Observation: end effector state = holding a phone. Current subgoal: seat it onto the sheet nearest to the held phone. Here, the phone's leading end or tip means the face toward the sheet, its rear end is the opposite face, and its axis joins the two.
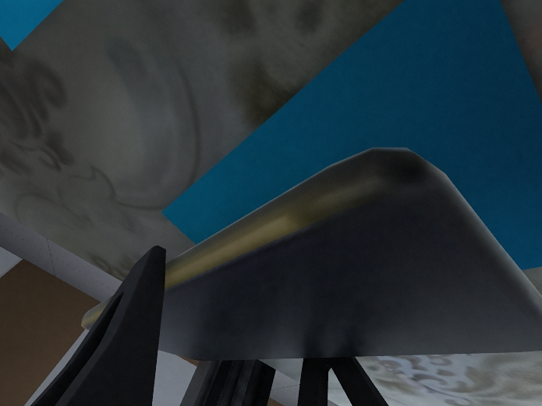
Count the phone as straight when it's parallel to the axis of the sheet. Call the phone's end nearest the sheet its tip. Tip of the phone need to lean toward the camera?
No
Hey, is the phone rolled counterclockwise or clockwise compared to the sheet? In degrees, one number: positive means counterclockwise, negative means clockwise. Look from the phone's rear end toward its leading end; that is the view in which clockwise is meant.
1
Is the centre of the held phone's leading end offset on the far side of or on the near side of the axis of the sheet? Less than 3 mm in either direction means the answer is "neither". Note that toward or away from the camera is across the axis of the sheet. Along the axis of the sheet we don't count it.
far side
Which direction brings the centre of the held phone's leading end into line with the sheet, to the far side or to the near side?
near side
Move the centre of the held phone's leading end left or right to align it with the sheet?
right
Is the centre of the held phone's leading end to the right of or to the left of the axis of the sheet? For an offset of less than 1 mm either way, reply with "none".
left
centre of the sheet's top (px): (320, 227)
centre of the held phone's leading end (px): (238, 312)
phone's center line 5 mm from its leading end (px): (236, 324)
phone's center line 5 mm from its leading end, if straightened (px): (233, 323)
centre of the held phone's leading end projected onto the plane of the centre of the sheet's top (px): (267, 237)
